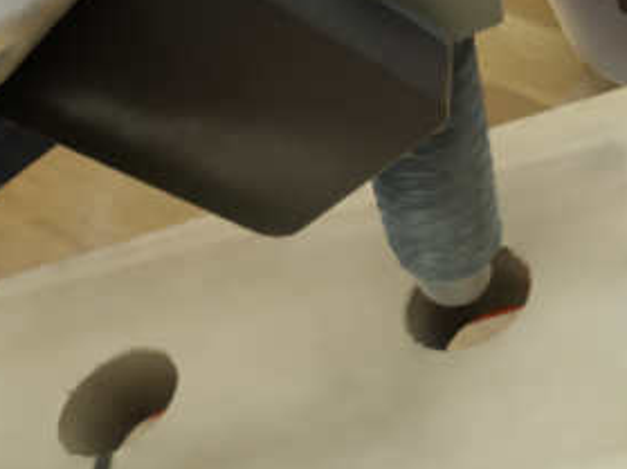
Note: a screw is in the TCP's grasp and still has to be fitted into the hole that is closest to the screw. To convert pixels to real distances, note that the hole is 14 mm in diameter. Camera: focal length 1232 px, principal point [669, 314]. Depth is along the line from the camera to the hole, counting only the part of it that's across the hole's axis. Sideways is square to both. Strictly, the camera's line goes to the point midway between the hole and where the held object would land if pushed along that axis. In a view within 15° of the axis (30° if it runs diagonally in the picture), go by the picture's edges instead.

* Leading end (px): [455, 277]
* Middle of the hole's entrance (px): [466, 296]
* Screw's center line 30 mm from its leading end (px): [412, 80]
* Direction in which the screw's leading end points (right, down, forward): [-0.03, 0.52, 0.86]
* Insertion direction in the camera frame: [0.25, 0.63, 0.74]
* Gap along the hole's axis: 3.6 mm
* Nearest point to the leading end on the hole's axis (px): [454, 274]
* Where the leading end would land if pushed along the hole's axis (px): [467, 299]
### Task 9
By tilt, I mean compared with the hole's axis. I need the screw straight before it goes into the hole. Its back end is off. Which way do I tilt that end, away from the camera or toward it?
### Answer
Away from the camera.
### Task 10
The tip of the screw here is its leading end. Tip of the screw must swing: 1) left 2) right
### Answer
2
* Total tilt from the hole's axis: 18.7 deg
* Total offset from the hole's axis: 0.5 mm
